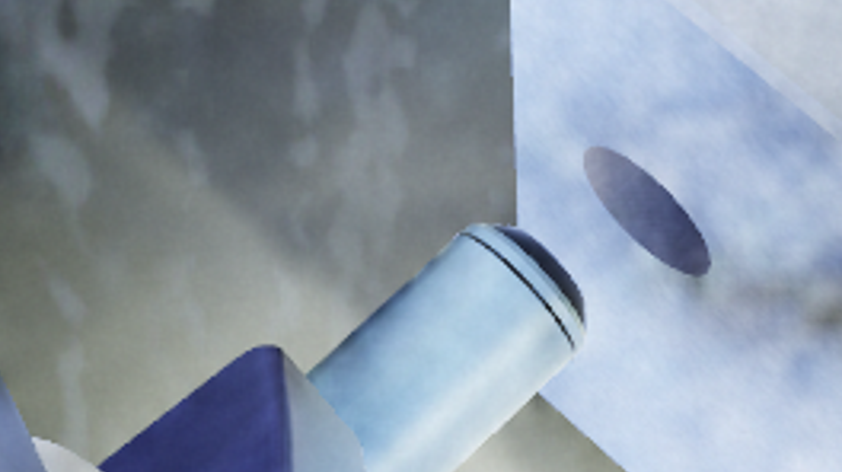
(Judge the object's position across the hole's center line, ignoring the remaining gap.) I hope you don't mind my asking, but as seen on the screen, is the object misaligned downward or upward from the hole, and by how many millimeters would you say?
Upward, 2 mm
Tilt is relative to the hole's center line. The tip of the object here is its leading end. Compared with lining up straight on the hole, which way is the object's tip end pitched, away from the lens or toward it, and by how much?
Toward the lens, 3°
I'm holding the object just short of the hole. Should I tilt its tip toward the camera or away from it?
Away from the camera.
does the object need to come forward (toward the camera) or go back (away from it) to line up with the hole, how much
back, 4 mm
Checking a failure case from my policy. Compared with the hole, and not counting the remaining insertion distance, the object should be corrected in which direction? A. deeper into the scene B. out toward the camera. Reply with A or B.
A
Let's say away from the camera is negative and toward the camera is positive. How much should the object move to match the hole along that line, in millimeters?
-4 mm
